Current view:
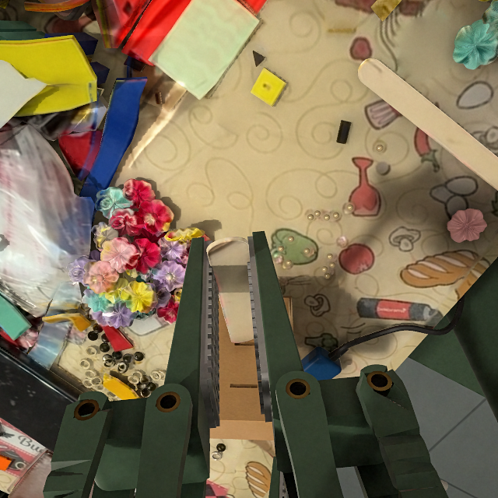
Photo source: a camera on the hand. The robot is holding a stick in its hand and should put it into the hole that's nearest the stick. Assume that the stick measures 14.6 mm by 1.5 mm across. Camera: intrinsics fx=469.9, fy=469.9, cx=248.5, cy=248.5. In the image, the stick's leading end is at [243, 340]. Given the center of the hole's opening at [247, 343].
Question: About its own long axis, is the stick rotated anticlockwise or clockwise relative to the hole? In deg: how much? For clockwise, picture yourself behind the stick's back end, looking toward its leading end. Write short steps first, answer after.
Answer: Across its leading end, its midline runs from [236, 342] to [251, 339]
Matched to the hole, that would run from [236, 340] to [251, 341]
So it's rolled about 15° anticlockwise
Answer: 15° anticlockwise
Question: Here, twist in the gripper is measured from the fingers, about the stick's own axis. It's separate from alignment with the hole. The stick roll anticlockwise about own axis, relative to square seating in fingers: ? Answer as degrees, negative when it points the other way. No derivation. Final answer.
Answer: 7
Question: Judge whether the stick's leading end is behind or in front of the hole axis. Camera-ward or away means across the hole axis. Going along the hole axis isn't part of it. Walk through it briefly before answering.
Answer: Leading end at [243, 340], hole at [247, 343]
Gap along the axis ≈ 0.2 mm
Pushed straight in, it lands at [243, 341]
Its miss has a component of 3.5 px away from the viewer
Scale that way ≈ 1.46 px/mm
Offset = 3.5 / 1.46 = 2.4 mm
Answer: Behind
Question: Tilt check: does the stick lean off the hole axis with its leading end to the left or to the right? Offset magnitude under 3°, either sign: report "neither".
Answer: neither
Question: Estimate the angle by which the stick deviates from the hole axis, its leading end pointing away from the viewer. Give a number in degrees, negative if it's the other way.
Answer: 19
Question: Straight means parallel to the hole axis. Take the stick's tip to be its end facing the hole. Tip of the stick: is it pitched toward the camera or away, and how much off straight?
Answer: Away, 19°
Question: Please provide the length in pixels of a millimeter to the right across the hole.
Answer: 1.7
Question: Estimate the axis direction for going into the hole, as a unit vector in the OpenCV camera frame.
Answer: [0.10, 0.68, 0.72]
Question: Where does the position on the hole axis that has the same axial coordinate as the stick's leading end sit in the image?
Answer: [247, 343]
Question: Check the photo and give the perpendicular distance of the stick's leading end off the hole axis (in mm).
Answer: 2.9
